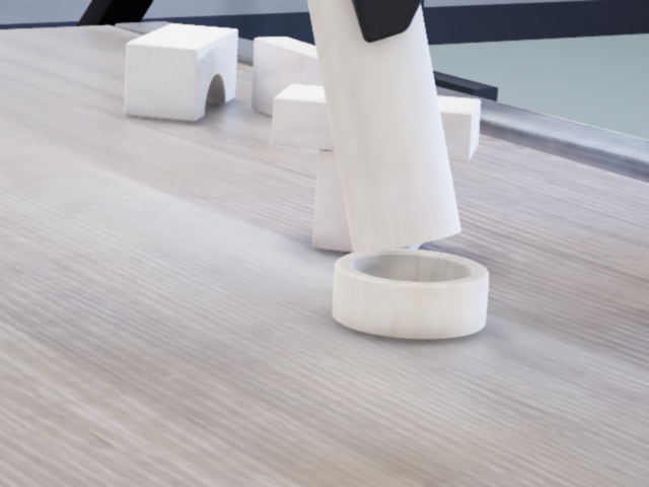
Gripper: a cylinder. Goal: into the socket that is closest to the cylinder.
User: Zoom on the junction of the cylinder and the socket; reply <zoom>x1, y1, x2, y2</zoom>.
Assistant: <zoom>230, 0, 630, 400</zoom>
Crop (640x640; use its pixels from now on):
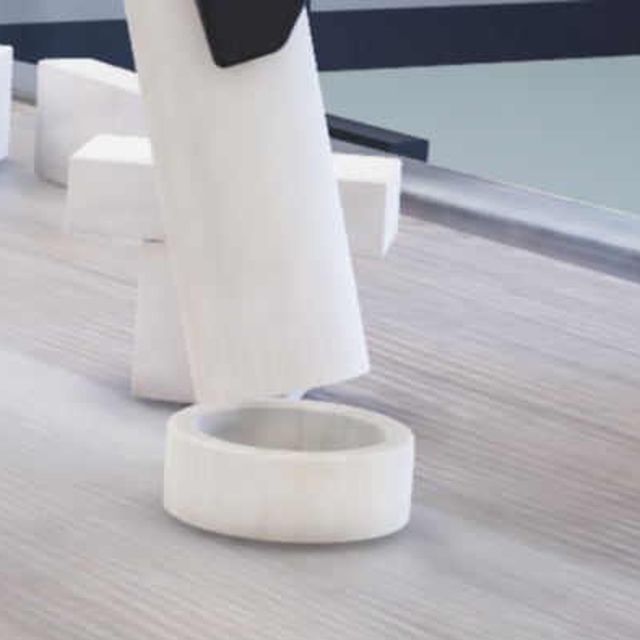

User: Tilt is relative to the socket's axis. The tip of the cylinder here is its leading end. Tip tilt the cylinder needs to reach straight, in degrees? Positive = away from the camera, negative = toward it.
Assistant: +8°

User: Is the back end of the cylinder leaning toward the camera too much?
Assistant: No
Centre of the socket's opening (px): (291, 425)
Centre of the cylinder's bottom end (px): (283, 385)
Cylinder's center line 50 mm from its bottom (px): (229, 96)
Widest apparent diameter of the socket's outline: 194 px
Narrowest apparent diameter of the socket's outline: 46 px
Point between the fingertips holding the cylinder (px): (224, 62)
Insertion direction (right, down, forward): [-0.05, 0.97, 0.23]
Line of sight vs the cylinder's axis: 85 degrees
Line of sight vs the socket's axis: 76 degrees
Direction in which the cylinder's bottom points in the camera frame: [0.18, 0.98, 0.09]
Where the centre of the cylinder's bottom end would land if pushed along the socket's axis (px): (280, 425)
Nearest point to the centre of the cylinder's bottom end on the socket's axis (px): (294, 385)
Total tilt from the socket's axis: 16 degrees
